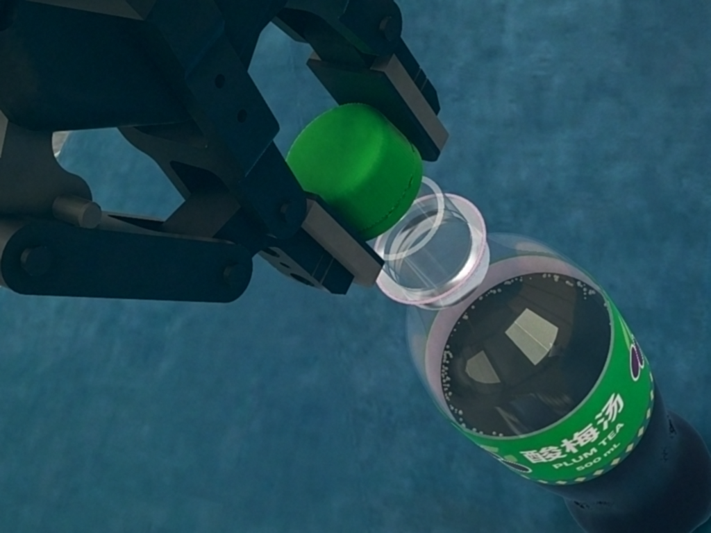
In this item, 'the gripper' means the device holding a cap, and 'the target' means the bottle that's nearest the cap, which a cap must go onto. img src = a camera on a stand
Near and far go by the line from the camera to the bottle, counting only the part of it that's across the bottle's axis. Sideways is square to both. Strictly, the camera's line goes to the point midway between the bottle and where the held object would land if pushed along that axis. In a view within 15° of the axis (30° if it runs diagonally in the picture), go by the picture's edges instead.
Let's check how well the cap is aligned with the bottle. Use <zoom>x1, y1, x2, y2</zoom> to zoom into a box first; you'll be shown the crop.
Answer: <zoom>320, 70, 510, 260</zoom>
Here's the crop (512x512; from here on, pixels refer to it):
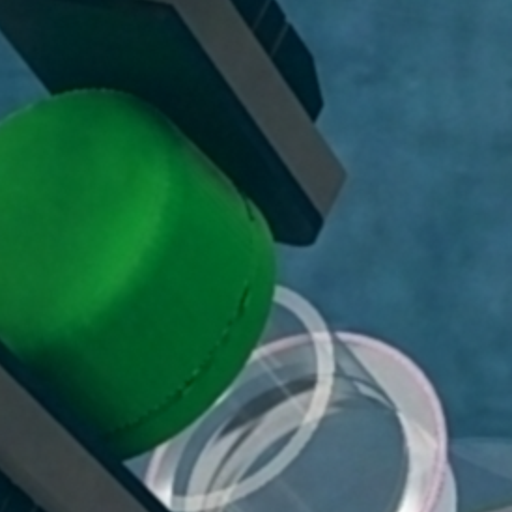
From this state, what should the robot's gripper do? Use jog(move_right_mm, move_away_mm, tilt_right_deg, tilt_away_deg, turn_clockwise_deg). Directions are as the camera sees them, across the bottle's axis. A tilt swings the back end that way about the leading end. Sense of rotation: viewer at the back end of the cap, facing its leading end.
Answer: jog(1.0, -2.1, 3, -4, 0)
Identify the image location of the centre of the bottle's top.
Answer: [212, 394]
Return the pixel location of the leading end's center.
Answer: [132, 322]
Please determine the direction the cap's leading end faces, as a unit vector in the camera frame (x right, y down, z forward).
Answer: [0.54, 0.46, 0.70]
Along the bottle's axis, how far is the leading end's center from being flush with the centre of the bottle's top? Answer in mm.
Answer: 12.3 mm
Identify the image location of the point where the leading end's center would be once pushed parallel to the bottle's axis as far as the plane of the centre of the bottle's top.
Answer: [193, 388]
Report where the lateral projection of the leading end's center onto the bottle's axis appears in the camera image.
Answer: [151, 327]
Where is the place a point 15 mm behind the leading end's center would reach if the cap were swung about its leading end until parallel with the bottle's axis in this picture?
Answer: [51, 234]
